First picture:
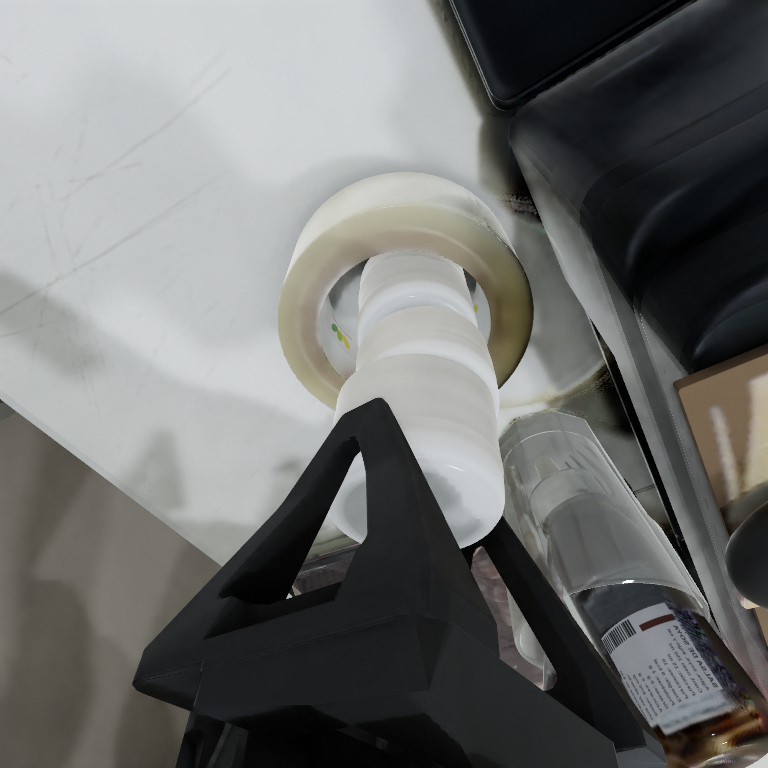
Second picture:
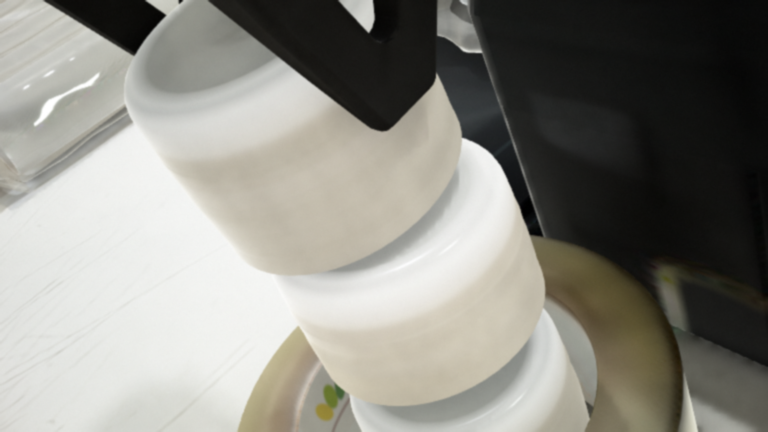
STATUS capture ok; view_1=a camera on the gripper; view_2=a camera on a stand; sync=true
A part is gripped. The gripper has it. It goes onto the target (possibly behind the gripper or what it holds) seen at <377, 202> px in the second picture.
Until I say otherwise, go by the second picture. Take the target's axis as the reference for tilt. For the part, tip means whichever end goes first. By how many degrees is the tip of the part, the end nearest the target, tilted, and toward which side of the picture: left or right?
4° to the right

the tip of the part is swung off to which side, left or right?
right

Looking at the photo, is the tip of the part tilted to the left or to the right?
To the right.

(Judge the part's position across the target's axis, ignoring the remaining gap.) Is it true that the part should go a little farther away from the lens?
No

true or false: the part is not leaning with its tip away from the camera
false

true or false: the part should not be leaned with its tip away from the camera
true

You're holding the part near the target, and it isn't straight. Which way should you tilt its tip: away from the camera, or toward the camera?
toward

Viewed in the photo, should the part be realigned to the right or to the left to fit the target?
Right

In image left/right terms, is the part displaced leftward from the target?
Yes
